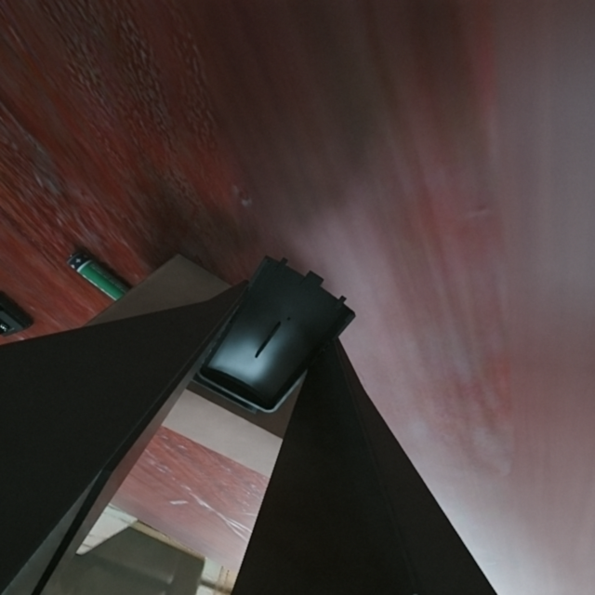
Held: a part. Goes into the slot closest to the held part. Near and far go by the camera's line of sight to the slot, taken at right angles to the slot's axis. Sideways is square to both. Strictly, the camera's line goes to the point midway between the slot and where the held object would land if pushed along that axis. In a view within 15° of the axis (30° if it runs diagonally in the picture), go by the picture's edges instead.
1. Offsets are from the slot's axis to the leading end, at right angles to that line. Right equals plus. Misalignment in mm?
9 mm
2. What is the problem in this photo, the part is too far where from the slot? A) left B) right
B
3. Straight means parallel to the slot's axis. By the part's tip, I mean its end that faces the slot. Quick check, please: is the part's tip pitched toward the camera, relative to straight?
Yes
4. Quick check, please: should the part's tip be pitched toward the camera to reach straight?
No
